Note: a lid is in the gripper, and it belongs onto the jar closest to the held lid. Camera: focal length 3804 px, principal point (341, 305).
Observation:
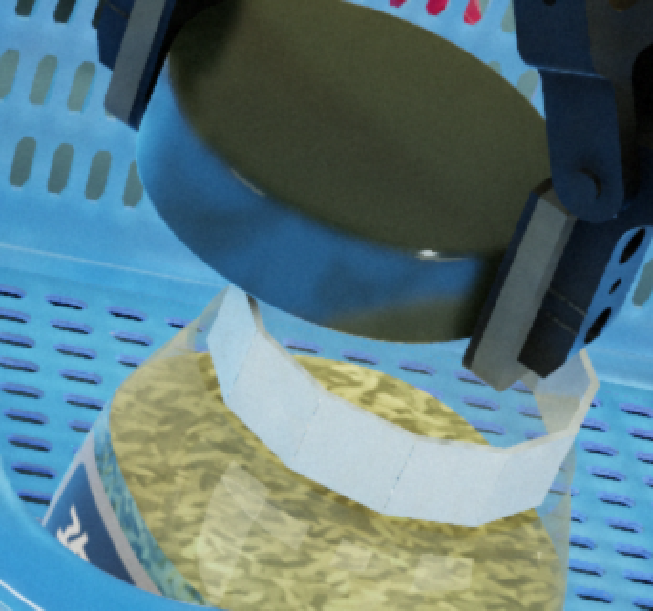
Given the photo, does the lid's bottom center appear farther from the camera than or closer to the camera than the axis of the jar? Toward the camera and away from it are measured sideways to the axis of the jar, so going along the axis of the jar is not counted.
farther
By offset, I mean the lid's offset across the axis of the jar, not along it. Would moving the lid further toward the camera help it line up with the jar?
Yes
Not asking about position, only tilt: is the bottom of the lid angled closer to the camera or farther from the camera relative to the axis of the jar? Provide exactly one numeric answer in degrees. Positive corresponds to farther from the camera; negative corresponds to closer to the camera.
1
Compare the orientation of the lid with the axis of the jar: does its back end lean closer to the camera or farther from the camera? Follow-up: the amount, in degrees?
1° closer
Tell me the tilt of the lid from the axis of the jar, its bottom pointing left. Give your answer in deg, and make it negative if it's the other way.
0
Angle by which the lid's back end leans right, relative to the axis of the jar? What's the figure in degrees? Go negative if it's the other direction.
0
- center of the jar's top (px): (420, 326)
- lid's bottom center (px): (334, 209)
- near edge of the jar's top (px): (378, 425)
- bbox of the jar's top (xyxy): [241, 206, 594, 452]
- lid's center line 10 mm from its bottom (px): (357, 157)
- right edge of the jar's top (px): (595, 405)
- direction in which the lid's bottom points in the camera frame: [-0.34, 0.76, 0.55]
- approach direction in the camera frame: [-0.35, 0.77, 0.54]
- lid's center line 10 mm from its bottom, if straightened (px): (357, 157)
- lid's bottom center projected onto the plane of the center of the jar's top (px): (325, 231)
